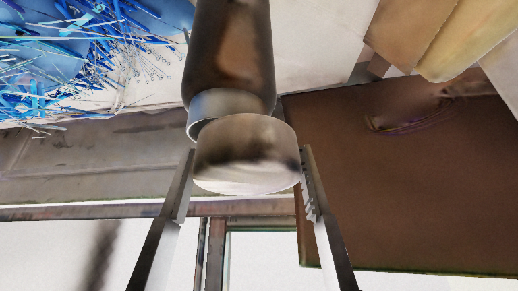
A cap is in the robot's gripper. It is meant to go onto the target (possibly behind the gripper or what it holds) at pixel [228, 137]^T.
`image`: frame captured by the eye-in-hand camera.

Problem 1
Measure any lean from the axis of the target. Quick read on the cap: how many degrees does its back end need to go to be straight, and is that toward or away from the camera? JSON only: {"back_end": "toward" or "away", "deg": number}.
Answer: {"back_end": "away", "deg": 8}
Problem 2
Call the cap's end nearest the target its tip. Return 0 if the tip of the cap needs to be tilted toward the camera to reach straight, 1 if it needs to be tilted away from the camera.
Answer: 0
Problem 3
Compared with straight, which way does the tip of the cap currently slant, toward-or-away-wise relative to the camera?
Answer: Away from the camera
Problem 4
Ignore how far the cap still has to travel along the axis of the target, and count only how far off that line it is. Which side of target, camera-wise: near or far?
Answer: Near.
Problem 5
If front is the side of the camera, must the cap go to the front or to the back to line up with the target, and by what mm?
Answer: To the back, 3.7 mm.
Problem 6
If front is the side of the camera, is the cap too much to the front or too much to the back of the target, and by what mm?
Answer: Too much to the front, 3.7 mm.
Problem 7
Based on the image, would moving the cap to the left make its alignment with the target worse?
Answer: No
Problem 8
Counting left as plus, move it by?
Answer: 13.9 mm
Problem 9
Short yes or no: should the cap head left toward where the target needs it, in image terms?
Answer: Yes
